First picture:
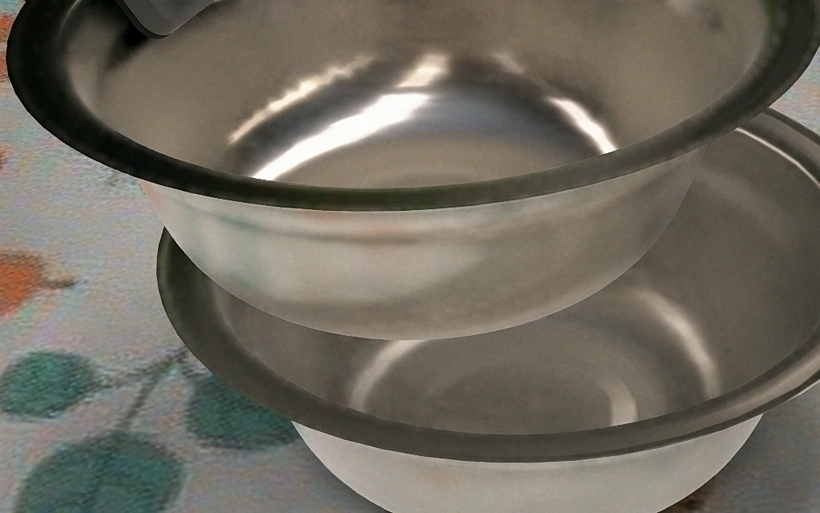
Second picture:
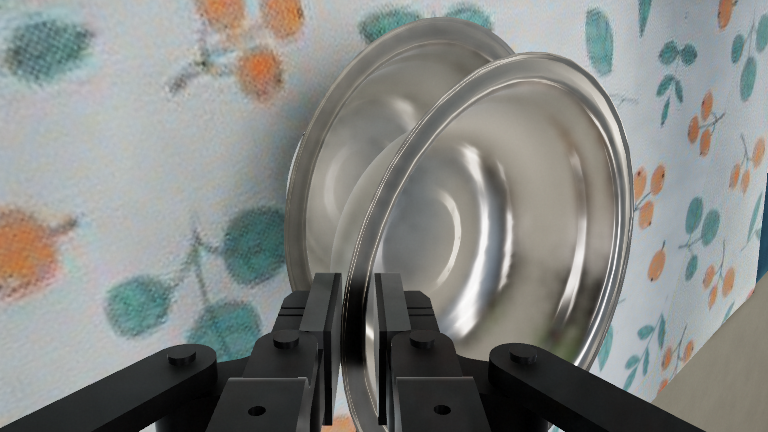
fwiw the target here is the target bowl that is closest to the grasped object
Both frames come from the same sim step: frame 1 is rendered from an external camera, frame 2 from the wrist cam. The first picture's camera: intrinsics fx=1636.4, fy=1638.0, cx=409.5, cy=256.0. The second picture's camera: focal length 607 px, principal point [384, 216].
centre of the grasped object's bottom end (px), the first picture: [424, 227]
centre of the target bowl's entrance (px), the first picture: [520, 226]
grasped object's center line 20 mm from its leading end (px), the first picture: [418, 131]
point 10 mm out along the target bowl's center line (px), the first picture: [519, 179]
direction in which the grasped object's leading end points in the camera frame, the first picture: [0.05, 0.84, 0.55]
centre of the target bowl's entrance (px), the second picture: [440, 206]
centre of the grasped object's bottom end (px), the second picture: [417, 244]
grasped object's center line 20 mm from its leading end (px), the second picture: [458, 259]
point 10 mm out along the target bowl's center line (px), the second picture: [460, 212]
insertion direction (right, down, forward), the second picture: [-0.64, -0.21, 0.74]
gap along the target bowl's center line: 0.3 cm
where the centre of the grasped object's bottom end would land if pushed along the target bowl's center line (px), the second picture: [411, 242]
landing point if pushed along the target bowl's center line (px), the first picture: [425, 242]

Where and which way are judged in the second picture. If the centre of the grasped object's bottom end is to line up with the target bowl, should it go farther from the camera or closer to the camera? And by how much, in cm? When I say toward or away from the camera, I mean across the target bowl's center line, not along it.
0.9 cm farther

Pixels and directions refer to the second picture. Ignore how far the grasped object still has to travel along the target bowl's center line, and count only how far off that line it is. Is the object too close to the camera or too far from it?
Too close

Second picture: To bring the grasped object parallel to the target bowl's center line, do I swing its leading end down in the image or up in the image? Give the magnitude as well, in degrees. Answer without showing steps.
0°
